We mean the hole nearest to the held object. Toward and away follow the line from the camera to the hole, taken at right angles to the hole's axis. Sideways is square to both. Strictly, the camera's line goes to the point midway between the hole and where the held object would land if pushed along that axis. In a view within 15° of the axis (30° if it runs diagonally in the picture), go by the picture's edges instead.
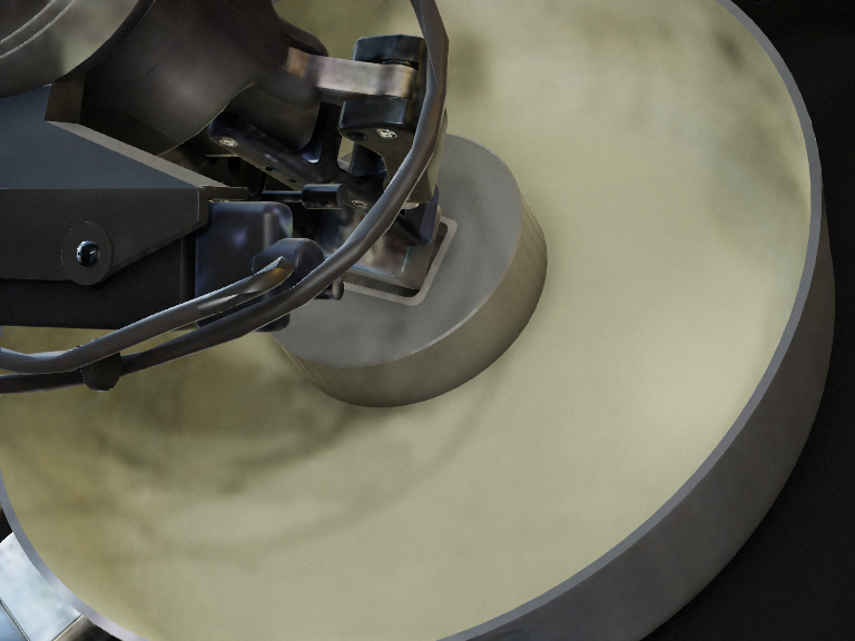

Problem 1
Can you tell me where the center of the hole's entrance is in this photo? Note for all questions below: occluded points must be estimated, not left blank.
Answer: (385, 244)
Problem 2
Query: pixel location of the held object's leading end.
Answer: (383, 229)
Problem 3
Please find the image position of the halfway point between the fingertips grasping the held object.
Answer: (369, 219)
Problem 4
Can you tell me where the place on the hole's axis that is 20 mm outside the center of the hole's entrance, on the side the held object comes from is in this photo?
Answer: (361, 208)
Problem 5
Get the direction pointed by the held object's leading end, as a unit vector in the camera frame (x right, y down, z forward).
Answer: [0.42, 0.25, 0.87]
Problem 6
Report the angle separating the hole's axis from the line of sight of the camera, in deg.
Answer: 44.3°
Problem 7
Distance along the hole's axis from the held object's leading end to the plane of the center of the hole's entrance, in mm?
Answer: 8.0 mm
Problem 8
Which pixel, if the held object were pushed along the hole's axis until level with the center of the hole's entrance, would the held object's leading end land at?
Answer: (392, 243)
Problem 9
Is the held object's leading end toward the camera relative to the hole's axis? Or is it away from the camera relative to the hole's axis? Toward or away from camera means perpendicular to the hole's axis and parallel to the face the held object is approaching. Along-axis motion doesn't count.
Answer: toward
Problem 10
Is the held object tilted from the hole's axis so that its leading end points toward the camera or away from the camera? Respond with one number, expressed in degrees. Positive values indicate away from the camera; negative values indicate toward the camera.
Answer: +15.1
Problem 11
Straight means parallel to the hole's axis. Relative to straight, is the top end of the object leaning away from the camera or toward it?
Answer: It leans 15.1 degrees toward the camera.
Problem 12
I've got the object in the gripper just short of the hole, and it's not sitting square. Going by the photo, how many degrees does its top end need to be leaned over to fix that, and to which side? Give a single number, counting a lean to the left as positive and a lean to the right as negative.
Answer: -12.1°
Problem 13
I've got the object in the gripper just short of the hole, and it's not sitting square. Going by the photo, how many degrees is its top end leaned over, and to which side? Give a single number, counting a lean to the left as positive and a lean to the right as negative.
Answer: 12.1°
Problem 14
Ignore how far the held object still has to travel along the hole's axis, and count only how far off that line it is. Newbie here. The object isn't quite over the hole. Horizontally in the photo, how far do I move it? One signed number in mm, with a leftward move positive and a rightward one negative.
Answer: +2.2 mm
